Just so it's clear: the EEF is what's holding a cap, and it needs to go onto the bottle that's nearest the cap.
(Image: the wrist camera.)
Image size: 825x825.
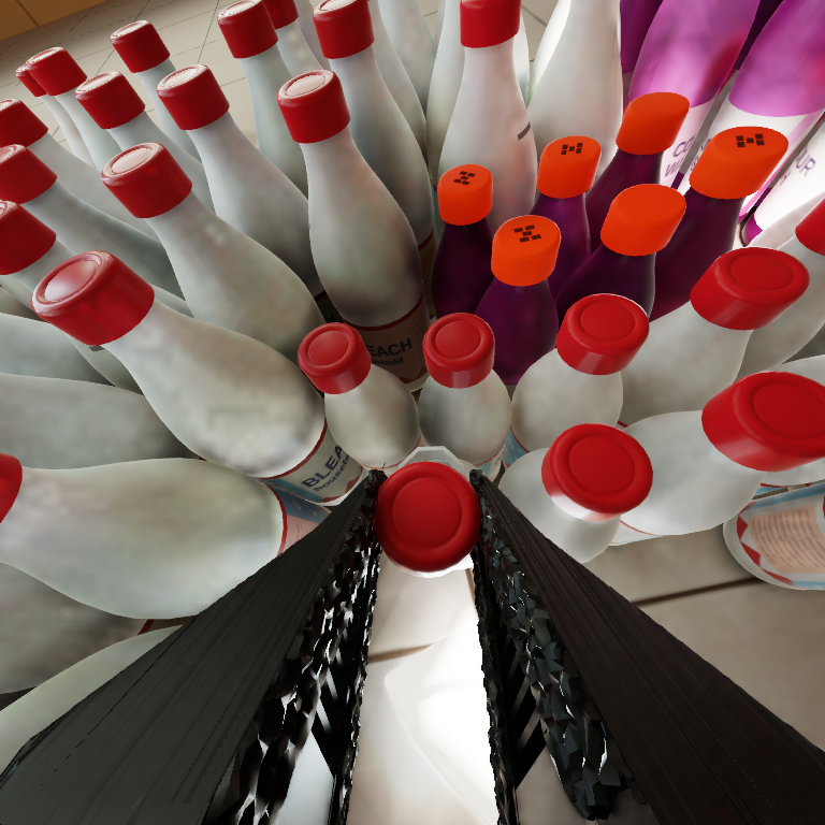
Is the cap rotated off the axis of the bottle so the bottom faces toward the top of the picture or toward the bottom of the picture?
Down
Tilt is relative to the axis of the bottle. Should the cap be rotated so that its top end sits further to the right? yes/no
no
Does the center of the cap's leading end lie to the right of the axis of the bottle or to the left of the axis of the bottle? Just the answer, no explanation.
Left
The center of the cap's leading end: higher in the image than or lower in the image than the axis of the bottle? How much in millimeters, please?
Lower, 14.5 mm
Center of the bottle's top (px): (430,478)
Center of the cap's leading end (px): (426,522)
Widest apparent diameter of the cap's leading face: 104 px
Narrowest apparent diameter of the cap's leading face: 99 px
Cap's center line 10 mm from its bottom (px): (426,514)
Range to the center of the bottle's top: 10.8 cm
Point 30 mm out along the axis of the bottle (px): (415,447)
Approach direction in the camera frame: [0.18, 0.44, 0.88]
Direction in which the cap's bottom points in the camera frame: [0.03, 0.50, 0.86]
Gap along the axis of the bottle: 5.5 mm
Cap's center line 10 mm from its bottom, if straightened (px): (421,517)
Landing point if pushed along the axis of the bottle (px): (429,524)
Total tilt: 9°
